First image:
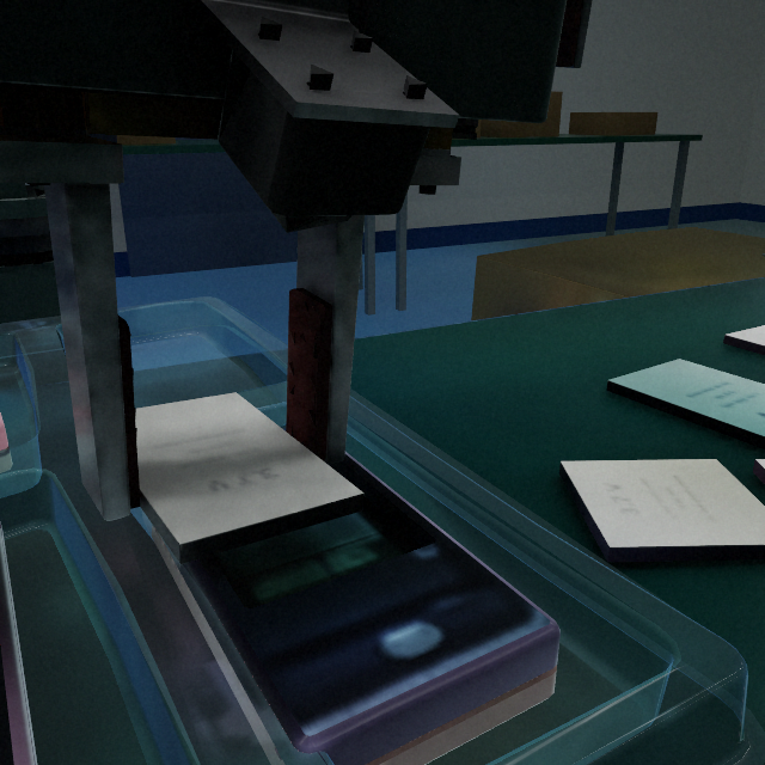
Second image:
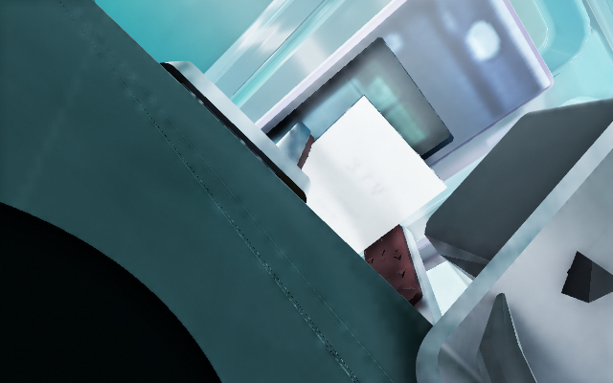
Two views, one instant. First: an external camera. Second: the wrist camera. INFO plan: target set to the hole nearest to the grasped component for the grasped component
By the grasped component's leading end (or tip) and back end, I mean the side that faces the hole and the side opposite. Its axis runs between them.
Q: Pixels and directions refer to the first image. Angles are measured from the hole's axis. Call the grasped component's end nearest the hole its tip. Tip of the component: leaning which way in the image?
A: Left
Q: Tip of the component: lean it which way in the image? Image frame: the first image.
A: Right
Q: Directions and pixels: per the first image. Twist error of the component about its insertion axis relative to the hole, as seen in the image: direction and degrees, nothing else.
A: counterclockwise 4.4°
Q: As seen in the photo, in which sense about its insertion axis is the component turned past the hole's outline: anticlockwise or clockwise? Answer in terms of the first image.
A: anticlockwise
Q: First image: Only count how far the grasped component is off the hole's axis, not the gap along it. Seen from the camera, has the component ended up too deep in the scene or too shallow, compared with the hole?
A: Too deep
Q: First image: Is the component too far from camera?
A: Yes
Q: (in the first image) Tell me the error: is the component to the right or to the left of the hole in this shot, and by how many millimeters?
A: To the left, 15.1 millimeters
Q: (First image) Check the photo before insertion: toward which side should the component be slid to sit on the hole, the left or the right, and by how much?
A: The right, 15.1 mm
